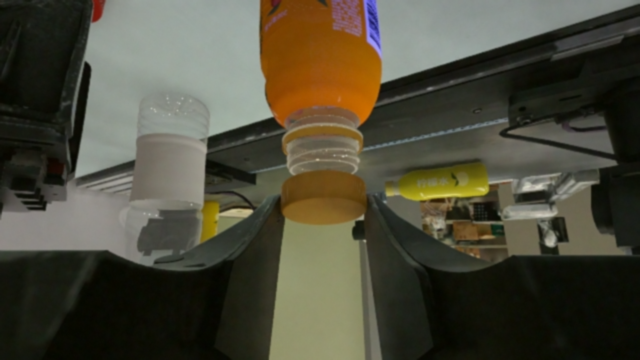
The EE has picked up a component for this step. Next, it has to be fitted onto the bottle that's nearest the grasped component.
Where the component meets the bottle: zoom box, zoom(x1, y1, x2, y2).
zoom(250, 110, 400, 260)
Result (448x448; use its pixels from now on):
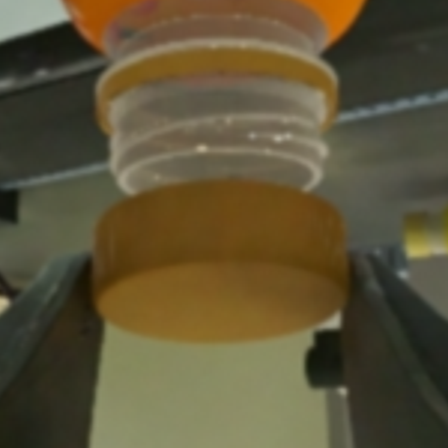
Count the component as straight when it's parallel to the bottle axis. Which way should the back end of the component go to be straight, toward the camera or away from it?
Away from the camera, by 11.3°.
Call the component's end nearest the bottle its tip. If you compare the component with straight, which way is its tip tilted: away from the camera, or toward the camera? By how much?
Away from the camera, 11.3 degrees
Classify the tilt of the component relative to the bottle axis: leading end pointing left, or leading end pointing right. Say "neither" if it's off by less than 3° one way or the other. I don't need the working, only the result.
neither
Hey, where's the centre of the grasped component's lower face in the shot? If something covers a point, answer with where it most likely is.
(218, 236)
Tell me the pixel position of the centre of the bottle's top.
(219, 181)
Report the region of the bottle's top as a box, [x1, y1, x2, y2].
[116, 150, 322, 207]
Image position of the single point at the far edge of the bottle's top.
(219, 207)
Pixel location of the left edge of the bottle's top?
(115, 184)
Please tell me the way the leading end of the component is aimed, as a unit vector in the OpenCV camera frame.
[-0.02, -0.90, 0.43]
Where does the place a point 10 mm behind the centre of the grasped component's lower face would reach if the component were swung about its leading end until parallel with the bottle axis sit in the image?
(220, 299)
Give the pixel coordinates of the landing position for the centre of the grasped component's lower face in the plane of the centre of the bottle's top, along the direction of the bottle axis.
(217, 178)
